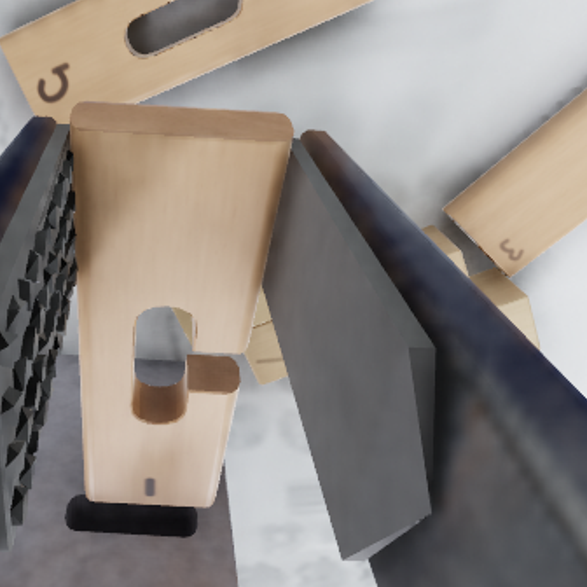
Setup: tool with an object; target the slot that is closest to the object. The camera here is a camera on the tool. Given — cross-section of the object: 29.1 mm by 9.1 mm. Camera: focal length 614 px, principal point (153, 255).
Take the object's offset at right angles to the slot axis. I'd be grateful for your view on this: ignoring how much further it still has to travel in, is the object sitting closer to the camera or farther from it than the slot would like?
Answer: closer
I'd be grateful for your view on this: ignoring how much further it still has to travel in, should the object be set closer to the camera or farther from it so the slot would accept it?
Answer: farther
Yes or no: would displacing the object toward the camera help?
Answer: No
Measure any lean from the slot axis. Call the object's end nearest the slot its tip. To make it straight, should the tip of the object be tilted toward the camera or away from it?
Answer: The tip should be tilted 15.3° toward the camera.
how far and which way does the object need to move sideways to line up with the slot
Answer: 3.9 mm left
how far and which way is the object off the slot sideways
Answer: 3.9 mm right
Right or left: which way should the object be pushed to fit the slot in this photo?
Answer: It should be pushed to the left.
